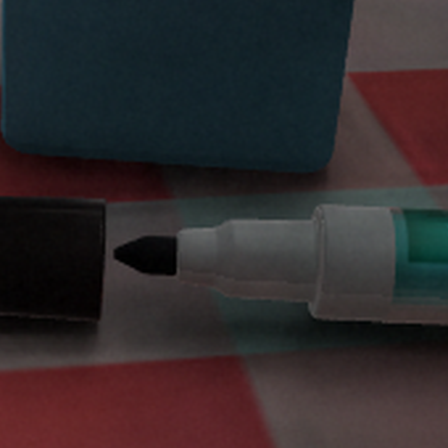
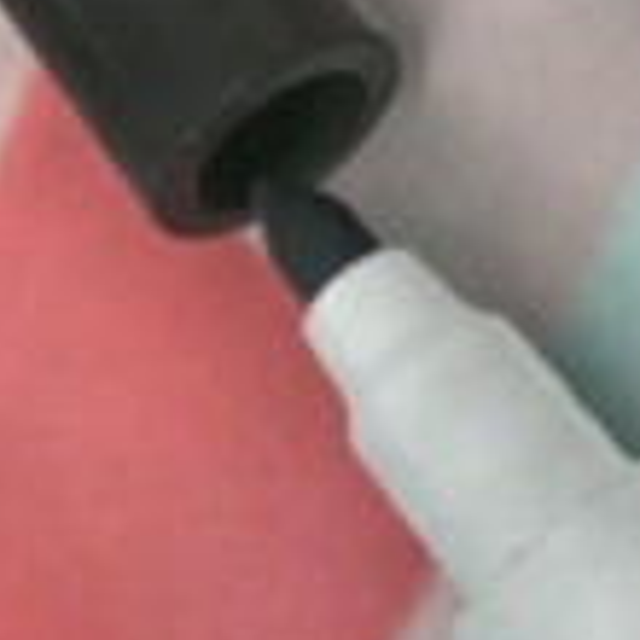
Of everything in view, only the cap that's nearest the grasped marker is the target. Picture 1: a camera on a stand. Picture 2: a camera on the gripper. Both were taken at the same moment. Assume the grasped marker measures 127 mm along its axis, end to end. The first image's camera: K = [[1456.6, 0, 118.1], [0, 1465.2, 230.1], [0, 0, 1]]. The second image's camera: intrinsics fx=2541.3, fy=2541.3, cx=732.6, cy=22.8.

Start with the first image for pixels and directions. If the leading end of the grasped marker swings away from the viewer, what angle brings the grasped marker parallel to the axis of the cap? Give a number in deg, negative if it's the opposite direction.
1

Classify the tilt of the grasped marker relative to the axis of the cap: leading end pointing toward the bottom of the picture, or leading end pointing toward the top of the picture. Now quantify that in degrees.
1° down

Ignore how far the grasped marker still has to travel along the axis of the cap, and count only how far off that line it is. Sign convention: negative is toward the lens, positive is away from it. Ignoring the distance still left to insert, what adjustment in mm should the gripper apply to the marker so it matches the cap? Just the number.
2.0

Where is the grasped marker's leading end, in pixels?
(114, 253)

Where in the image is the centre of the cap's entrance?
(104, 259)

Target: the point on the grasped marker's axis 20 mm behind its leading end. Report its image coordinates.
(266, 259)

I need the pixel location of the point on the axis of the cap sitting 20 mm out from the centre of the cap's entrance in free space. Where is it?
(254, 267)

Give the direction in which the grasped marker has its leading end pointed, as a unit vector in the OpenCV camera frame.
[-1.00, -0.04, -0.01]

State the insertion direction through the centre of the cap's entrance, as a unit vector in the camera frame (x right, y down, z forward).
[-1.00, -0.05, 0.00]

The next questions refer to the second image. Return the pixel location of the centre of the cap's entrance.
(283, 141)

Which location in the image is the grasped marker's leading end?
(264, 177)

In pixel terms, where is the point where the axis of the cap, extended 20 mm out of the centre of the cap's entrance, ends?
(505, 420)

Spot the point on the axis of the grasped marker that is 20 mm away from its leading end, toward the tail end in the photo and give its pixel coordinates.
(489, 457)

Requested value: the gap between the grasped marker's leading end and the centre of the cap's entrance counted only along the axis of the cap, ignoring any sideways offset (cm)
0.13

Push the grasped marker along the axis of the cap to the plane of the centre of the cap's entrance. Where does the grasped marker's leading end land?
(250, 160)

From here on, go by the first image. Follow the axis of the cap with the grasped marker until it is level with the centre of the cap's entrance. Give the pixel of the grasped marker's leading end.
(104, 253)

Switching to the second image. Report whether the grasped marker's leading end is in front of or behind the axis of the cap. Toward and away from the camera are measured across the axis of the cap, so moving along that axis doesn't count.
in front
